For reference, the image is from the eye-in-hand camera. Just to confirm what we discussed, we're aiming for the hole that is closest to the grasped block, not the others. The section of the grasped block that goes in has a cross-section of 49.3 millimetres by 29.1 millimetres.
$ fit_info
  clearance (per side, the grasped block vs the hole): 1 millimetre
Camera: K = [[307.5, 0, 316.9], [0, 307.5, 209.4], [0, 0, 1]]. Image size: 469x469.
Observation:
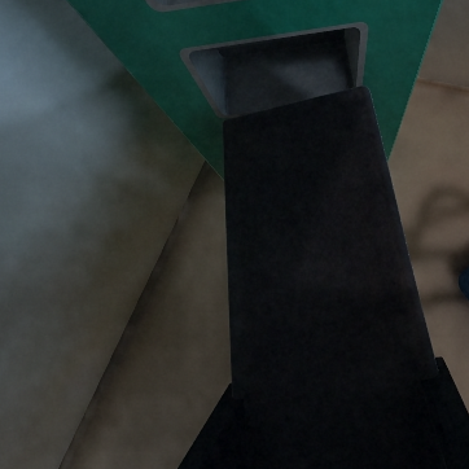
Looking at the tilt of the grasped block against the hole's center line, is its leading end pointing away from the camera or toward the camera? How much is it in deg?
away, 0.6°
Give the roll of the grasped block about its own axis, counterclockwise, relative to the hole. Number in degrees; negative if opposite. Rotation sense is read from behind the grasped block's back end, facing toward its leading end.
8.1
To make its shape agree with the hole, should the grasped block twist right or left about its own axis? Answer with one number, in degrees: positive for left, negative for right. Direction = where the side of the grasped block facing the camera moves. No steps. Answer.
-8.1
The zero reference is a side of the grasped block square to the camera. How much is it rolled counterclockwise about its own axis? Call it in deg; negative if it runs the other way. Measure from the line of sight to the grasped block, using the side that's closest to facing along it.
9.7
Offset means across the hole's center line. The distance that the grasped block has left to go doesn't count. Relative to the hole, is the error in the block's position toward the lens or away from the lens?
Away from the lens
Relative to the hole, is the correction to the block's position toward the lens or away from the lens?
Toward the lens
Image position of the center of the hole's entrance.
[282, 77]
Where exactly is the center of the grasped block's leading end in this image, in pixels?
[302, 124]
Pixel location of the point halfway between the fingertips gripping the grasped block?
[340, 401]
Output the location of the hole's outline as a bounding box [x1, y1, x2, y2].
[185, 26, 361, 116]
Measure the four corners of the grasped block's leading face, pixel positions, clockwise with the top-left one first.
[220, 117], [367, 79], [371, 130], [254, 157]
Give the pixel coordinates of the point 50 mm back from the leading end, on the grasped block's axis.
[321, 262]
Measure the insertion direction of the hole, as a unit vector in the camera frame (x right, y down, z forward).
[-0.12, -0.94, 0.32]
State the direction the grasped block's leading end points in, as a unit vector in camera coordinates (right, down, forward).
[-0.13, -0.94, 0.33]
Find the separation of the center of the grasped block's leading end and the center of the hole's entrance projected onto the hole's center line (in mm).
11.2 mm
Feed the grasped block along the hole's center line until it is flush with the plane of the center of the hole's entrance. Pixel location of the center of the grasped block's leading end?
[299, 98]
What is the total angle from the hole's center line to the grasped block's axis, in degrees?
0.9°
